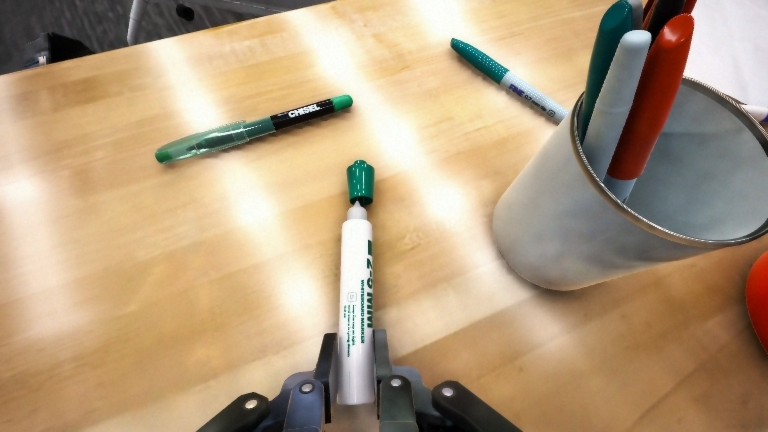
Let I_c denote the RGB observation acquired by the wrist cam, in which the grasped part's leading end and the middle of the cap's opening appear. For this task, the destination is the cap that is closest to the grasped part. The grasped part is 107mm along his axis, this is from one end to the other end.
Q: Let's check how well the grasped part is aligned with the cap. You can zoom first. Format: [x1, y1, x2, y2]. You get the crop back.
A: [300, 170, 410, 280]
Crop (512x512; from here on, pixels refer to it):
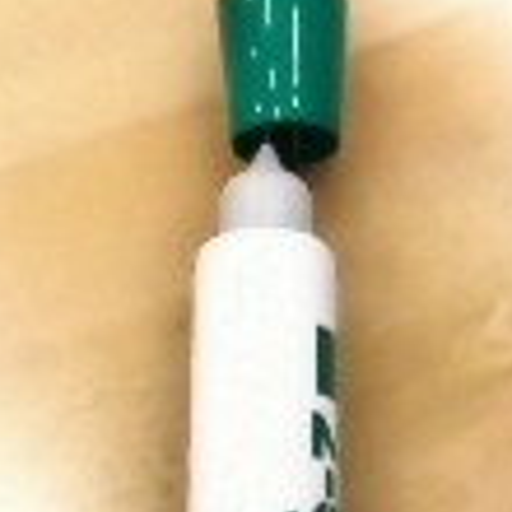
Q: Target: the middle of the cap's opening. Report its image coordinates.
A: (285, 145)
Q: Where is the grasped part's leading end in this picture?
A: (266, 144)
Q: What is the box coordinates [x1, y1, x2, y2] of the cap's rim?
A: [233, 122, 337, 166]
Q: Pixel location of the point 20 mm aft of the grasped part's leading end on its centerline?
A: (265, 287)
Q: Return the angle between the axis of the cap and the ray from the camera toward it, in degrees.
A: 65
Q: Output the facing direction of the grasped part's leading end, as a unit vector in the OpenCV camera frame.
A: [-0.03, -0.92, 0.40]
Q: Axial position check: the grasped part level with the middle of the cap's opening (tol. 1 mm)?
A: Yes
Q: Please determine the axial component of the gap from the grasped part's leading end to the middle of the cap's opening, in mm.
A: 0.6
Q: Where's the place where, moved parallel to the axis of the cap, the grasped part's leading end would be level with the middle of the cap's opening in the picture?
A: (266, 140)
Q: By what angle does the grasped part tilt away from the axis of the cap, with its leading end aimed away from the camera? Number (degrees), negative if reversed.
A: 1
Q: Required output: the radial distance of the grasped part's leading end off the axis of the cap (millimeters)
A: 3.0
